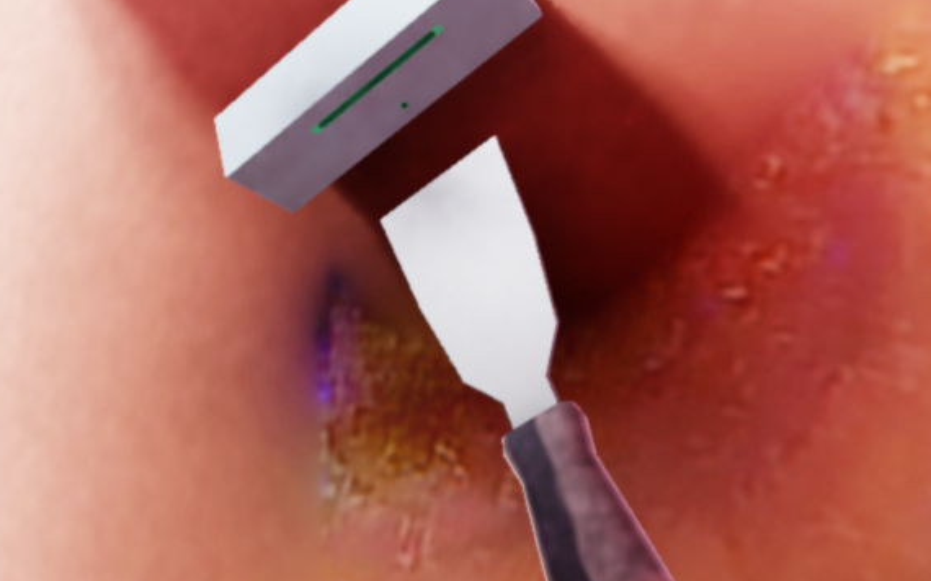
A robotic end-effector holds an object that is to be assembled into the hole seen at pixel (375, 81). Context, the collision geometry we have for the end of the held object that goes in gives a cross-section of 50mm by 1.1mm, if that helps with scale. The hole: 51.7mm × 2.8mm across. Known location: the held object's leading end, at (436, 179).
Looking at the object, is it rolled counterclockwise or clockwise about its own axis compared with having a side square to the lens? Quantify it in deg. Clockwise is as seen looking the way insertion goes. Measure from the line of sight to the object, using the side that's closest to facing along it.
Counterclockwise, 21°

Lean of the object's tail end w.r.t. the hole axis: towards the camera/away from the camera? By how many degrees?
Away, 1°

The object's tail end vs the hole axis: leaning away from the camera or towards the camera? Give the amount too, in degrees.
Away, 1°

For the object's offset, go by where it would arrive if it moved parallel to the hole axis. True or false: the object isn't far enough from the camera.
False

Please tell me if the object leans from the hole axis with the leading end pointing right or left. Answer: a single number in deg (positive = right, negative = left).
-1

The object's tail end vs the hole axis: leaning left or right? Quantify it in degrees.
Right, 1°

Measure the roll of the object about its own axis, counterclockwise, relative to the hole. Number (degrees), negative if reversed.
-1
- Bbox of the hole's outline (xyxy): [319, 32, 434, 127]
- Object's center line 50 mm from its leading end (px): (487, 299)
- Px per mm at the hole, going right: 3.0
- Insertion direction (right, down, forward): [-0.33, -0.76, 0.55]
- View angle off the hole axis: 41°
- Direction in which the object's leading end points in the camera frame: [-0.35, -0.77, 0.54]
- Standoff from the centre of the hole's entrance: 31.8 mm
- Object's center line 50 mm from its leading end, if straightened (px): (485, 298)
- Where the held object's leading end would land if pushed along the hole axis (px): (411, 116)
